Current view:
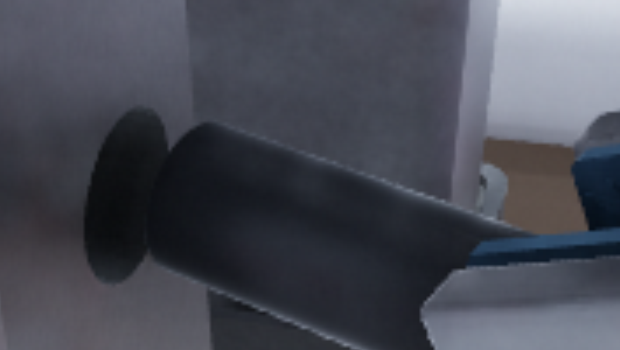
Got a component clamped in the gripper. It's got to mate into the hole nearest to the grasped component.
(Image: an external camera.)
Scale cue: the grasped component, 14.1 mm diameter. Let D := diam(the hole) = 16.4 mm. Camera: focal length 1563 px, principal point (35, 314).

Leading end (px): (173, 188)
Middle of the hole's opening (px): (128, 196)
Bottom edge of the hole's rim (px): (109, 285)
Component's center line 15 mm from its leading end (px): (318, 244)
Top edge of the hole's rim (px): (147, 106)
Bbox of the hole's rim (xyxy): [84, 106, 168, 285]
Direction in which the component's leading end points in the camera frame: [-0.79, -0.36, 0.50]
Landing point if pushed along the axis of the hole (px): (145, 183)
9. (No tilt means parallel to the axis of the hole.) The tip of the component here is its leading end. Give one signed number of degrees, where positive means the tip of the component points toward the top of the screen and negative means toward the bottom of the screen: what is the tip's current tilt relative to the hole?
8
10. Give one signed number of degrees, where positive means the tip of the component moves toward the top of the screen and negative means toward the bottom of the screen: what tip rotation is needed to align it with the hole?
-8
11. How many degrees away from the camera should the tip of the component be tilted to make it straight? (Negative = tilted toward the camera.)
-4°
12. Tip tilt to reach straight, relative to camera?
4° toward the camera.
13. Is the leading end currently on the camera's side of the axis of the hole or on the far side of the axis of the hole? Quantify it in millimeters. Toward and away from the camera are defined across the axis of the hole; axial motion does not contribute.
3.0 mm to the far side
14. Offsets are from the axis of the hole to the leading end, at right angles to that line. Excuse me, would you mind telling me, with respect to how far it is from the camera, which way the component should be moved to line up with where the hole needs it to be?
Nearer the camera
